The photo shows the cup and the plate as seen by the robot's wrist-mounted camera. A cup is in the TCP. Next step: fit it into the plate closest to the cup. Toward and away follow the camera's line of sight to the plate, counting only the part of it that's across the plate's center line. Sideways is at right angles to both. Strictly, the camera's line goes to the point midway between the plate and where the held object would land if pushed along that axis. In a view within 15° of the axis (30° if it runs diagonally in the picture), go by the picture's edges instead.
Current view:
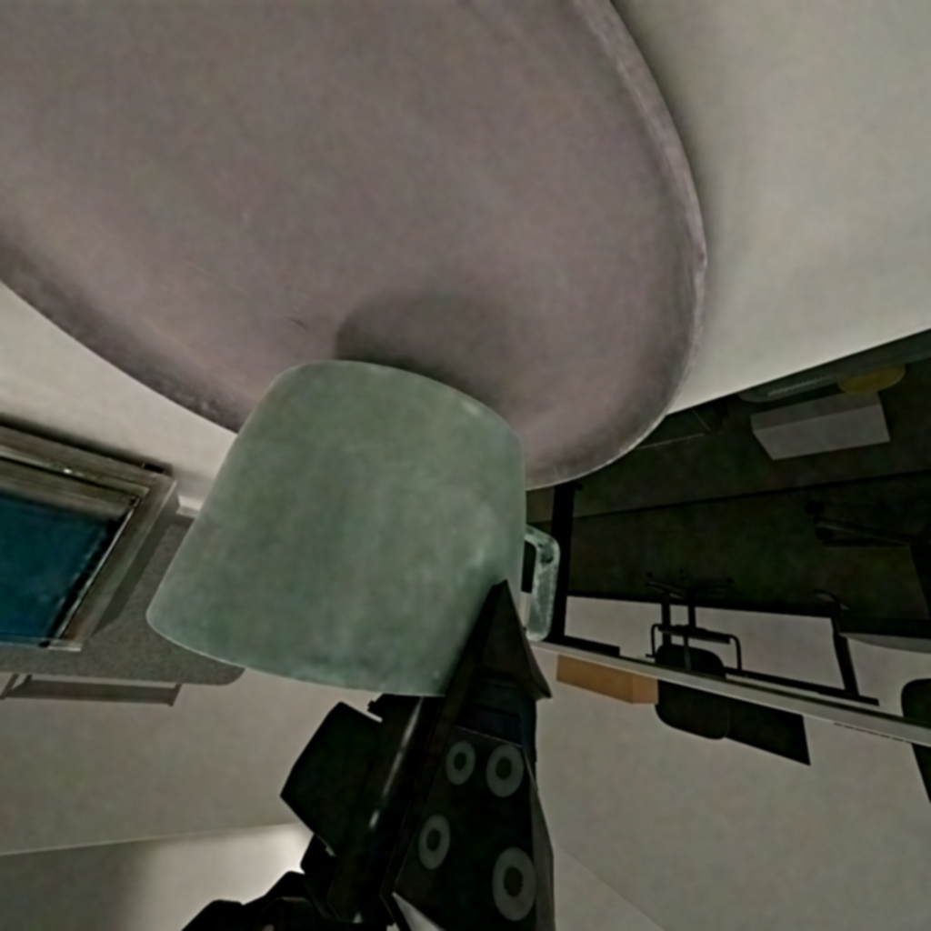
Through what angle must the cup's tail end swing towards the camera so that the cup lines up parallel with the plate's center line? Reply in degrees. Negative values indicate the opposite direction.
5

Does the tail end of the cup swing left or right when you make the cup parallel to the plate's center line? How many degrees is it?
1 deg left

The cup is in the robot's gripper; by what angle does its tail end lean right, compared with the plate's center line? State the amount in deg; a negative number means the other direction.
1
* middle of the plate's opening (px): (345, 383)
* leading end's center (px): (404, 428)
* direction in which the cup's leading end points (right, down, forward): [0.20, -0.93, 0.31]
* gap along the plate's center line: 12.3 mm
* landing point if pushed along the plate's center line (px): (410, 405)
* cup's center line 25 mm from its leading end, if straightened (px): (389, 478)
